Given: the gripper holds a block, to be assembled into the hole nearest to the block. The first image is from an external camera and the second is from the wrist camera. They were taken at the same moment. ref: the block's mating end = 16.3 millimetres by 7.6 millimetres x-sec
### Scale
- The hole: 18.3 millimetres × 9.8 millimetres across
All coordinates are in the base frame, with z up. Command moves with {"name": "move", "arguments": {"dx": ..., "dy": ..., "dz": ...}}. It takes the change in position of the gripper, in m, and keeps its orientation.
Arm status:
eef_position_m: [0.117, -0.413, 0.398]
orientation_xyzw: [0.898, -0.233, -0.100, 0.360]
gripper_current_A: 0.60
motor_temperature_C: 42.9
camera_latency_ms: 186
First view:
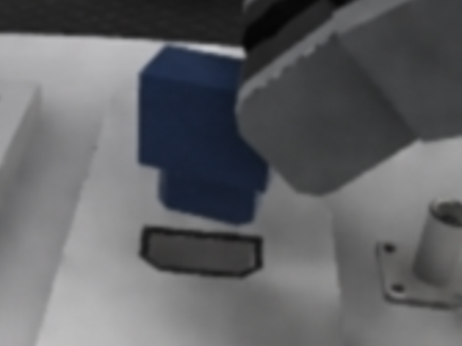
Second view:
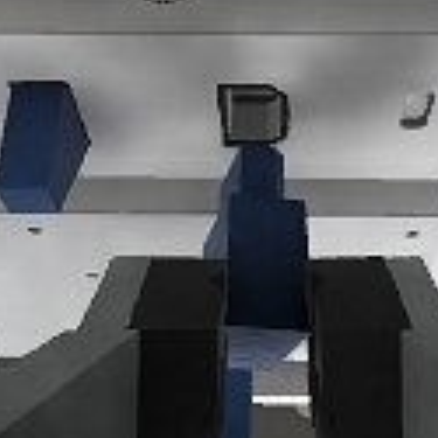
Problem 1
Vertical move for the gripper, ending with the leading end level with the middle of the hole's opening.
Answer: {"name": "move", "arguments": {"dx": 0.000, "dy": 0.000, "dz": -0.010}}
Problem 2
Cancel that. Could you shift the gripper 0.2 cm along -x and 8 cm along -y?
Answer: {"name": "move", "arguments": {"dx": -0.002, "dy": -0.080, "dz": 0.000}}
